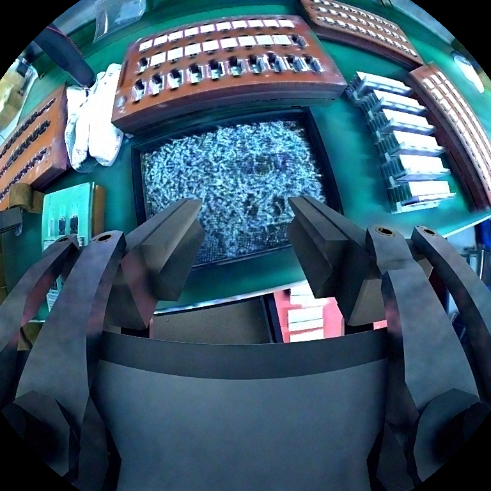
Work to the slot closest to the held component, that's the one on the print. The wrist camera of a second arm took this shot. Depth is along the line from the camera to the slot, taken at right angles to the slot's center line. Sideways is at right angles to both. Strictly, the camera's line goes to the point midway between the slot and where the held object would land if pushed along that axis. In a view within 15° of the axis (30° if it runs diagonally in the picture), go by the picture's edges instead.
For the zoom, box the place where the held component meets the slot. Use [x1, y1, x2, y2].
[0, 170, 100, 270]
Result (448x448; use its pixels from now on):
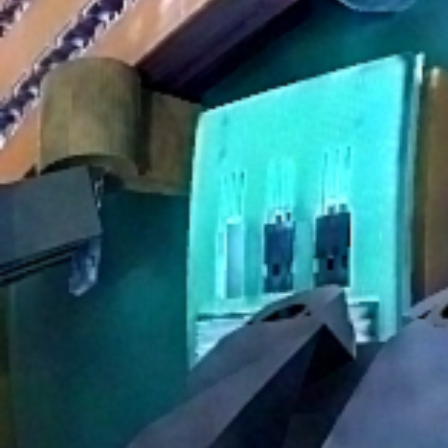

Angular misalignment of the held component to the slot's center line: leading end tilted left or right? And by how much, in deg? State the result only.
Right, 12°

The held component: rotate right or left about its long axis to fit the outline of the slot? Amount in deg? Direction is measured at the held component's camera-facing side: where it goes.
Can't tell exactly from this view: somewhere between 28° left and 6° right. I'd look again from closer, or from another side.

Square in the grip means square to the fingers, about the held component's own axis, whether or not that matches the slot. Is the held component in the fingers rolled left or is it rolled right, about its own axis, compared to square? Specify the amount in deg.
Can't tell exactly from this view: probably between 17° left and 17° right. A closer look or another angle would help.

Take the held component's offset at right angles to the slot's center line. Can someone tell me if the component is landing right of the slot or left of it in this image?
It's landing right of it.

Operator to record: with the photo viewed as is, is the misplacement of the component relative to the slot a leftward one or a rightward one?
Rightward

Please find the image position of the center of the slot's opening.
(87, 176)

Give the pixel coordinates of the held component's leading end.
(97, 182)

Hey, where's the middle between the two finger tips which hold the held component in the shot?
(70, 216)

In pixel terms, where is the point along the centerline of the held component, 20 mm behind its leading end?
(88, 238)

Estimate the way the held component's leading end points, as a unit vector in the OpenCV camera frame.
[-0.21, -0.96, 0.20]

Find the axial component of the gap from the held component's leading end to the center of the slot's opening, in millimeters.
2.7 mm

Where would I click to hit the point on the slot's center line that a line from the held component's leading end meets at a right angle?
(87, 184)

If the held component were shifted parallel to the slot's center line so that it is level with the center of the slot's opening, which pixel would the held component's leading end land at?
(97, 174)
